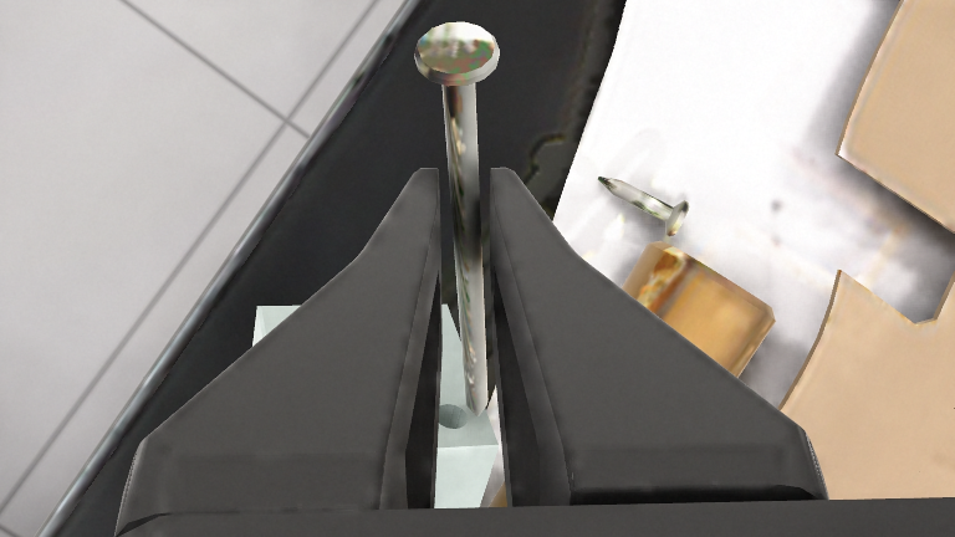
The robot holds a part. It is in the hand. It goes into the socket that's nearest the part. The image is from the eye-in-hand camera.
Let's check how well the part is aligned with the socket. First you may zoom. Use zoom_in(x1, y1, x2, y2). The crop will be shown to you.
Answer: zoom_in(380, 280, 580, 480)
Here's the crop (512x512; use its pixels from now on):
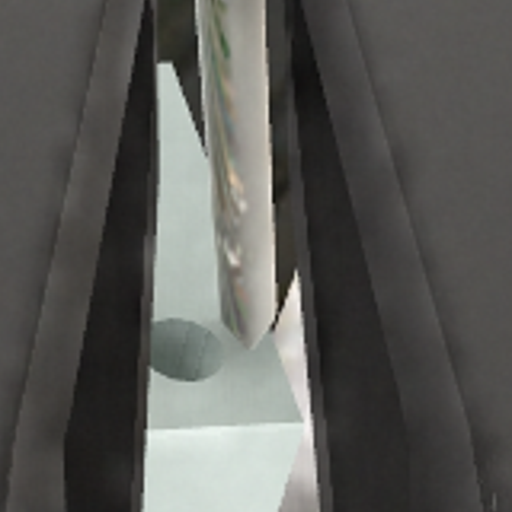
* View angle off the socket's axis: 46 deg

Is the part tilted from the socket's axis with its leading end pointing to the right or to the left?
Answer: Right

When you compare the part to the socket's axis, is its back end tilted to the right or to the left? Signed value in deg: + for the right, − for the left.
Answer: -10
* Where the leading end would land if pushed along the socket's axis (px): [247, 351]

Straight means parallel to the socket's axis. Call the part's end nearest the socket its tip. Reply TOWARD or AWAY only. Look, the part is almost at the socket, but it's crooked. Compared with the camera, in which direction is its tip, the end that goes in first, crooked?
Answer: AWAY

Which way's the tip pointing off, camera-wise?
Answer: Away from the camera.
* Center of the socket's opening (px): [181, 349]
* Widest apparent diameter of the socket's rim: 88 px
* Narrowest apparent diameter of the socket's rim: 60 px
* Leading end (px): [249, 345]
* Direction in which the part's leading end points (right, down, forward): [0.03, 0.60, 0.80]
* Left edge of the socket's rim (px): [139, 337]

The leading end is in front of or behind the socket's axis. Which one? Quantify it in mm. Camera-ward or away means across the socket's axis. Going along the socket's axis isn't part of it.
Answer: 1.7 mm behind

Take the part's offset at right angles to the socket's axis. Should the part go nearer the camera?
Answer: Yes
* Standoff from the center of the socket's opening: 0.6 mm
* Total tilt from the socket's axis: 21 deg
